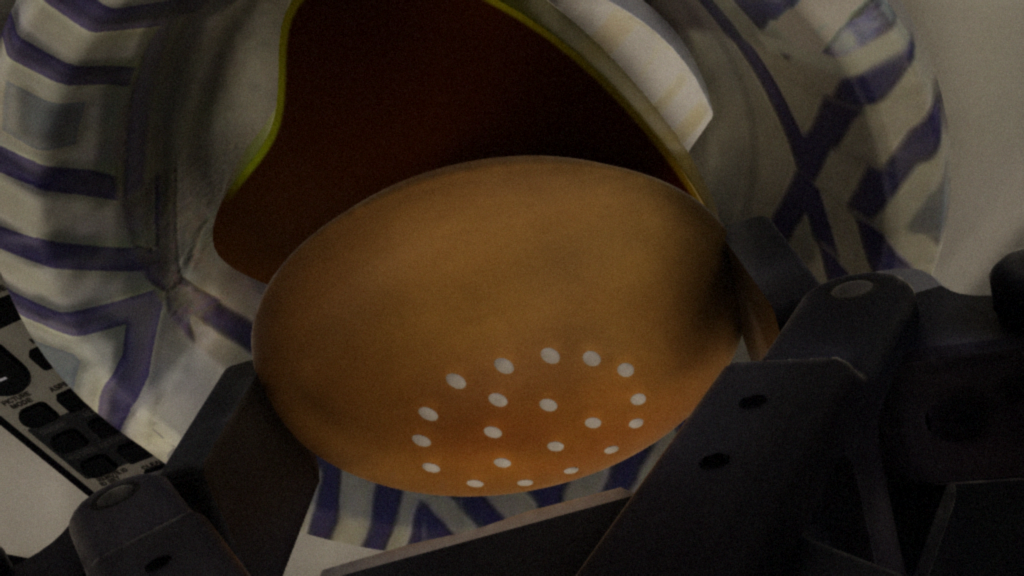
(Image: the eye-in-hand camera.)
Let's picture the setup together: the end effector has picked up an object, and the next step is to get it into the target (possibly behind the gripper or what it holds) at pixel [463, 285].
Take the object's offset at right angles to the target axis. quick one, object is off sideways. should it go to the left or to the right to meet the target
to the left
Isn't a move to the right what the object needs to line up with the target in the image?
No
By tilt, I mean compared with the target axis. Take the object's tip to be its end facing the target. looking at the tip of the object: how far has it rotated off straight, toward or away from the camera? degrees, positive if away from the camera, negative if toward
-9°
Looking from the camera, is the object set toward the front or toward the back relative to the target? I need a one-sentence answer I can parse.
It is set toward the front.
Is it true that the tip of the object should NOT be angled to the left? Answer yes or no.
yes
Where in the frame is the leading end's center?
(500, 311)
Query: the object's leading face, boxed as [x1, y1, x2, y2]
[270, 148, 717, 433]
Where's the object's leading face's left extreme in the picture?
(272, 334)
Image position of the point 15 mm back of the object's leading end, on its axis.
(515, 392)
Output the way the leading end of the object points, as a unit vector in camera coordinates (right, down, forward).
[-0.16, -0.76, 0.63]
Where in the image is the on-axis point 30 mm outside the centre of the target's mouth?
(456, 428)
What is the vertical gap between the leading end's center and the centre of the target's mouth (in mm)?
8.4 mm
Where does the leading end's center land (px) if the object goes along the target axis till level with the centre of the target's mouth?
(500, 275)
